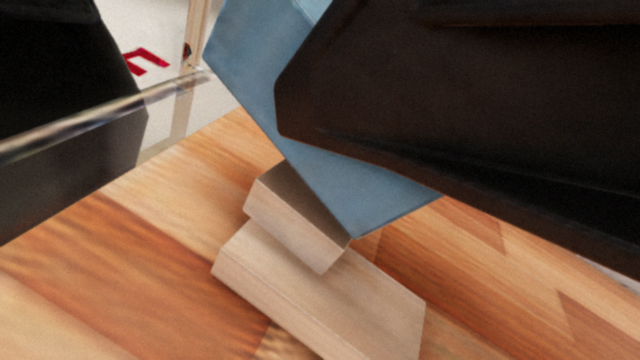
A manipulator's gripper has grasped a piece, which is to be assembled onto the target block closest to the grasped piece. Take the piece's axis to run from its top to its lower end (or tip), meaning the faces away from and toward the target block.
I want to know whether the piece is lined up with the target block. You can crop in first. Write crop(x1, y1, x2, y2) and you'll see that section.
crop(140, 0, 490, 350)
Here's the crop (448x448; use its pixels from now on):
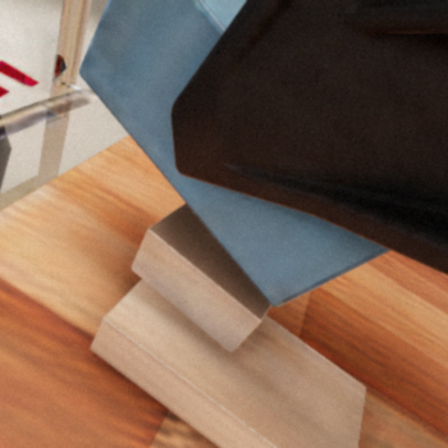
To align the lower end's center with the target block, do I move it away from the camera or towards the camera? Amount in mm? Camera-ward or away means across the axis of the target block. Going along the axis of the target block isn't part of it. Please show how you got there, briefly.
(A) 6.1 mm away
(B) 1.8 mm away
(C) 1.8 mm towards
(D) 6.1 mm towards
Lower end at (212, 170), target block at (236, 239)
Gap along the axis ≈ 8.7 mm
Pushed straight on, it lands at (198, 198)
Its miss has a component of 16.2 px away from the camera
Scale that way ≈ 2.65 px/mm
Offset = 16.2 / 2.65 = 6.1 mm
=> D
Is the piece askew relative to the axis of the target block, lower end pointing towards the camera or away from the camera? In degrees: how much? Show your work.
If it were straight, the piece would be seen about 58° from end-on
It's seen about 53° from end-on
Its top leans 58 - 53 = 5° towards the camera, so its lower end points away from the camera
=> Away, 5°
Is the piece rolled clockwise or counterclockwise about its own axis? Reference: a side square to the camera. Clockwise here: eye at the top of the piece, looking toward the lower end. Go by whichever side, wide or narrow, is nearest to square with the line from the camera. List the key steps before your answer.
Across its lower end, its midline runs from (126, 66) to (298, 274)
Square to the camera, that would run from (109, 70) to (305, 261)
So it's rolled about 10° clockwise
=> Clockwise
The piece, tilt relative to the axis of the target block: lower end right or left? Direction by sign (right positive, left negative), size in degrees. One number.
-13
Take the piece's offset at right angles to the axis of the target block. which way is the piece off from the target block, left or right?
left
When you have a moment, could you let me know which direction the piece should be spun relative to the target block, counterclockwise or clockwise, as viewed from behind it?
Counterclockwise
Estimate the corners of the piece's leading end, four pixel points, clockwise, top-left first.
(74, 73), (165, 60), (318, 246), (272, 311)
